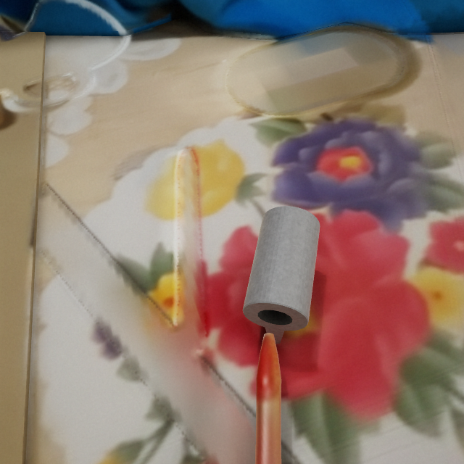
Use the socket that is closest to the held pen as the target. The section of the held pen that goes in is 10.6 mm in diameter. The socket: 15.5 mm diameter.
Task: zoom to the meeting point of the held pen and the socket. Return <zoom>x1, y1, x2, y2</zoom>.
<zoom>180, 300, 340, 460</zoom>
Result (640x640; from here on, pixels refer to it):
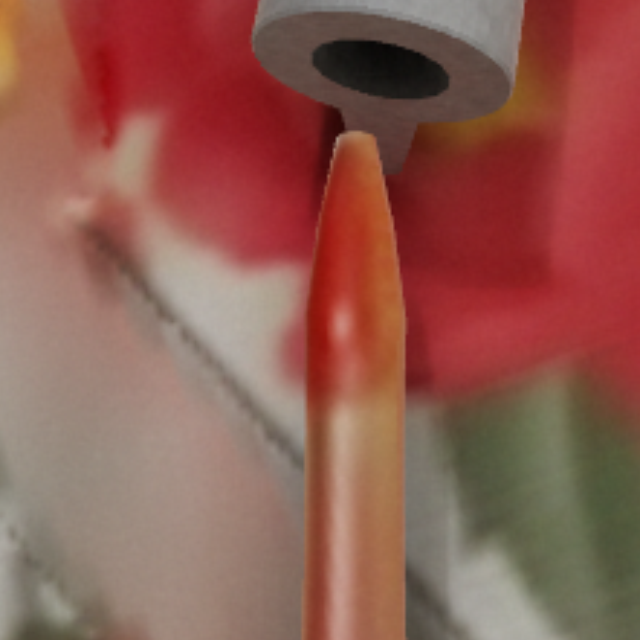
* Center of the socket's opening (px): x=379, y=70
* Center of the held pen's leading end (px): x=356, y=138
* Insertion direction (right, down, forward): [0.21, -0.82, 0.54]
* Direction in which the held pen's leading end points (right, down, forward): [0.06, -0.81, 0.58]
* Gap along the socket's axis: 6.7 mm
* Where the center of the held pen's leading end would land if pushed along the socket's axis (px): x=365, y=82
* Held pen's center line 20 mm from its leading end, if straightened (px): x=324, y=320
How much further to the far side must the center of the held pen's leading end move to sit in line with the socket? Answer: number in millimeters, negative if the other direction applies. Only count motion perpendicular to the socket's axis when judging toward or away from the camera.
-4.3
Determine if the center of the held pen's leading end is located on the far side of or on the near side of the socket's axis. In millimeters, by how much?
4.3 mm to the far side
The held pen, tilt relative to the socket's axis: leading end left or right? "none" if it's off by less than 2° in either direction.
Left
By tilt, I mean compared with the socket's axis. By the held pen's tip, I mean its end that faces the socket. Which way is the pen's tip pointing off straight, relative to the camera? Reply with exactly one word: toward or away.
away
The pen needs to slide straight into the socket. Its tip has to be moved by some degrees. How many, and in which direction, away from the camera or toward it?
1.8 degrees, toward the camera.
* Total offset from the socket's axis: 4.5 mm
